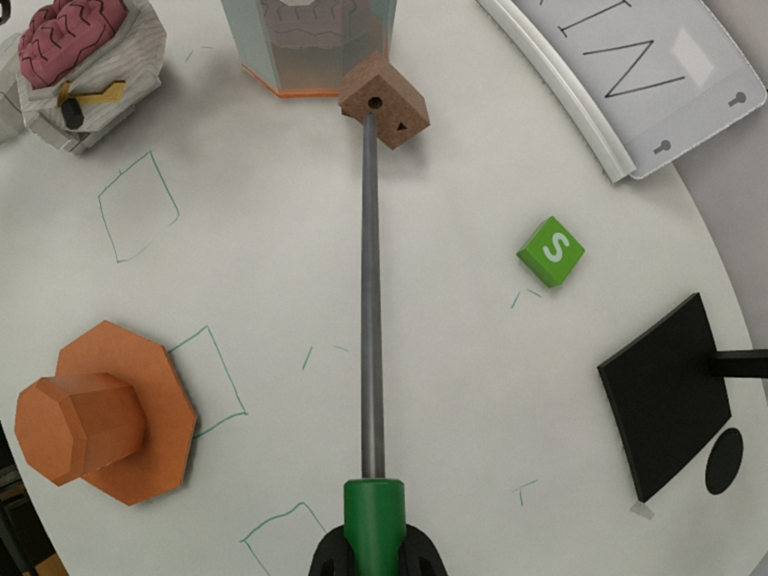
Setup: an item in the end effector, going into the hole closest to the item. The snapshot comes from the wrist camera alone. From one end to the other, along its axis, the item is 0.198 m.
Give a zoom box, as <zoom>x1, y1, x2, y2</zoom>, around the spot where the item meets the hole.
<zoom>330, 70, 430, 170</zoom>
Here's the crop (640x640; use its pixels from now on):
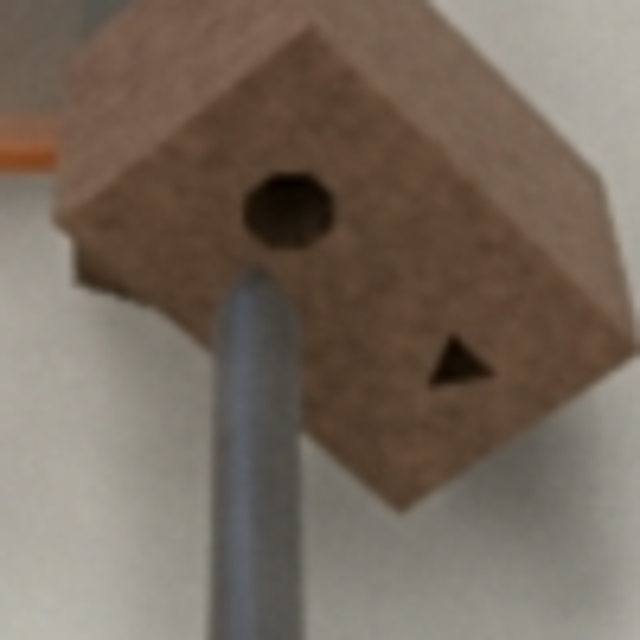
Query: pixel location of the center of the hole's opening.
(290, 211)
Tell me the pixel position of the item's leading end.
(255, 275)
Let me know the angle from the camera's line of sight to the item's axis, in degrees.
33
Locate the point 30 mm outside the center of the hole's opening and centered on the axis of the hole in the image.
(302, 442)
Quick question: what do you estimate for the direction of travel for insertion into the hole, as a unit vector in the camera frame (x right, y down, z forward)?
[-0.04, -0.86, 0.51]
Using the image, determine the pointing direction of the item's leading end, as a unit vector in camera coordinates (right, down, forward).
[-0.03, -0.85, 0.52]
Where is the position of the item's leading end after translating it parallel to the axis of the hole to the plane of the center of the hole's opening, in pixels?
(254, 230)
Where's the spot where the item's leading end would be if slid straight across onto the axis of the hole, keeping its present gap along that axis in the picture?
(292, 256)
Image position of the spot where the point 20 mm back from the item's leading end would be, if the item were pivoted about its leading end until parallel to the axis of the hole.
(261, 431)
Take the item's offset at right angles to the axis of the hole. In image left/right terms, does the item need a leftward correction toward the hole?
No
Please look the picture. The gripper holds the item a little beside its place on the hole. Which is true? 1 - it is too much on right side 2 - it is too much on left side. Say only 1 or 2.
2
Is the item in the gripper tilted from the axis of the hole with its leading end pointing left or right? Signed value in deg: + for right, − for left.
1
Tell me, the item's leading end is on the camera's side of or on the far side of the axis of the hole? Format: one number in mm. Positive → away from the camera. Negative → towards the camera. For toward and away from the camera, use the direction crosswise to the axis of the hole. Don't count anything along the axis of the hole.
1.6
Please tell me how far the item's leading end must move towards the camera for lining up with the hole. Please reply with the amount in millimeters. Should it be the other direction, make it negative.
1.6
